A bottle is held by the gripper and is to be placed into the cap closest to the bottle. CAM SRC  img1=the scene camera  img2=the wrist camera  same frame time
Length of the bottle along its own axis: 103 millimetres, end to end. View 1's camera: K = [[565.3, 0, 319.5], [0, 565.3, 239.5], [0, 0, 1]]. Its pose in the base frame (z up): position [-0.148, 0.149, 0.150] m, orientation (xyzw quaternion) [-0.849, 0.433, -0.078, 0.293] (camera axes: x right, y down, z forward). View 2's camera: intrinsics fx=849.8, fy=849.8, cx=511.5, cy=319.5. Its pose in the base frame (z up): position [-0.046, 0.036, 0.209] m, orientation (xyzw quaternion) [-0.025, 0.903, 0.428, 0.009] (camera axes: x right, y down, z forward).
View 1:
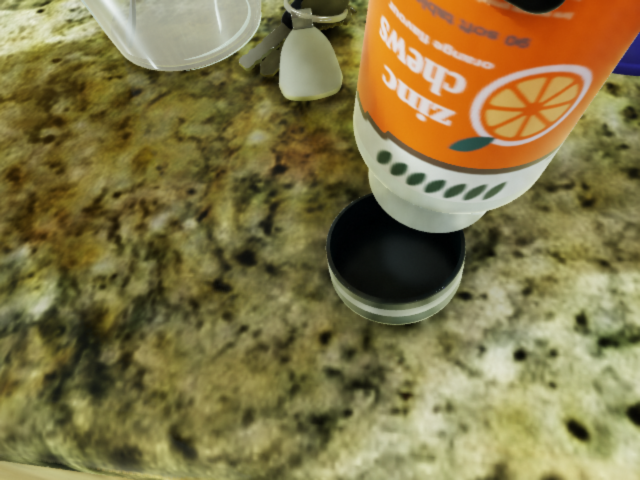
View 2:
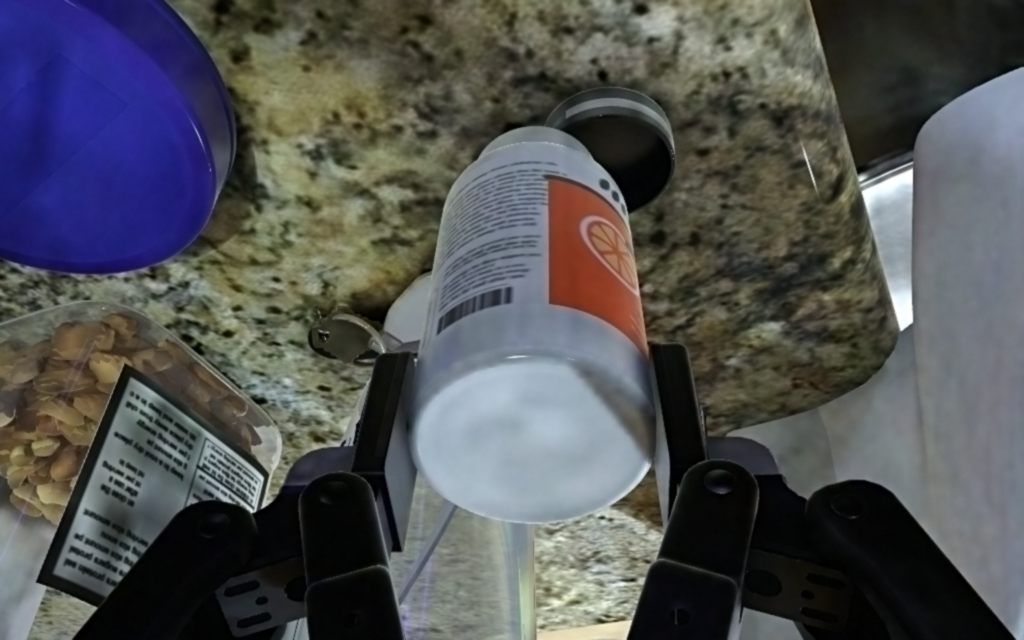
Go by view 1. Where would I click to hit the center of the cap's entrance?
[394, 242]
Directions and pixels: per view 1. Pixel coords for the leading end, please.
[431, 177]
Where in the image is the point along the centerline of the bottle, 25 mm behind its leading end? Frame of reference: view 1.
[452, 122]
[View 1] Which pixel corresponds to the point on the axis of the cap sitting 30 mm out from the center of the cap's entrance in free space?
[392, 172]
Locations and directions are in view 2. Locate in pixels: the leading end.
[535, 184]
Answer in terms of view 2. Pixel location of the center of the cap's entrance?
[607, 169]
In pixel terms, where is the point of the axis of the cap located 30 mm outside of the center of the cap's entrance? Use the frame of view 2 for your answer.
[610, 242]
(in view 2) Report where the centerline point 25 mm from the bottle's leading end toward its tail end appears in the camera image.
[534, 231]
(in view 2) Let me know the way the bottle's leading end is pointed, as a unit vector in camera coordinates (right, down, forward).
[0.03, -0.63, 0.78]
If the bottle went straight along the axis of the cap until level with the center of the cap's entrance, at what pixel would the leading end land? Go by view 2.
[535, 168]
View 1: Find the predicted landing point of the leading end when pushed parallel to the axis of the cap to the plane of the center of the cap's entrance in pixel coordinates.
[430, 192]
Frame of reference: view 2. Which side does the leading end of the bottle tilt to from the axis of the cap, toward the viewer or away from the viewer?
away
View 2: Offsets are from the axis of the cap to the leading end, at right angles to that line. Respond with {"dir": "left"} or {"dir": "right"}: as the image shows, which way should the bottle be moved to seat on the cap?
{"dir": "right"}
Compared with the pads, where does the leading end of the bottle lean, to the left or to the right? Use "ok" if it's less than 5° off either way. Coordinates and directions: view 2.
ok
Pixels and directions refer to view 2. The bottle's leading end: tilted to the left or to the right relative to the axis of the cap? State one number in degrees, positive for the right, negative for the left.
-1
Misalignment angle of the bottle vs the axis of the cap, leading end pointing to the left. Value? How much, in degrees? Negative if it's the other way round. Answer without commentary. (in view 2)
1
